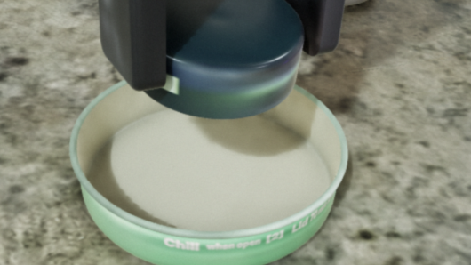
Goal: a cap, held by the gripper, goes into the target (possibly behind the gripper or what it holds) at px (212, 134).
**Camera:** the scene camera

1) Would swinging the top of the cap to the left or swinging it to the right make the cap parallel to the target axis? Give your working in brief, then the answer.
Leading end at [214, 66]
10 mm back along its center line: [217, 30]
If it were straight, that would be at [215, 28]
The difference has a component of 2.3 px to the right
At about 4.35 px/mm, that's 2.3 / 4.35 = 0.5 mm
Its top leans asin(0.5 / 10) = 3° that way, so its leading end points to the left
Final answer: Left
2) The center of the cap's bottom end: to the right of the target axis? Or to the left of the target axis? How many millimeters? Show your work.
Leading end at [214, 66], target at [212, 134]
Gap along the axis ≈ 20.9 mm
Pushed straight in, it lands at [212, 134]
Its miss has a component of 0.4 px to the right
Scale that way ≈ 3.76 px/mm
Offset = 0.4 / 3.76 = 0.1 mm
Final answer: Right, 0.1 mm
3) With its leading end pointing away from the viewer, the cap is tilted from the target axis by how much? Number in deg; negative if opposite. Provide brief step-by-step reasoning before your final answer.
If it were straight, the cap would be seen about 59° from end-on
It's seen about 54° from end-on
Its top leans 59 - 54 = 5° toward the viewer, so its leading end points away from the viewer
Final answer: 5
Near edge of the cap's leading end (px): [212, 120]
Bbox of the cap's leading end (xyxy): [129, 20, 295, 121]
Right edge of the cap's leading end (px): [295, 73]
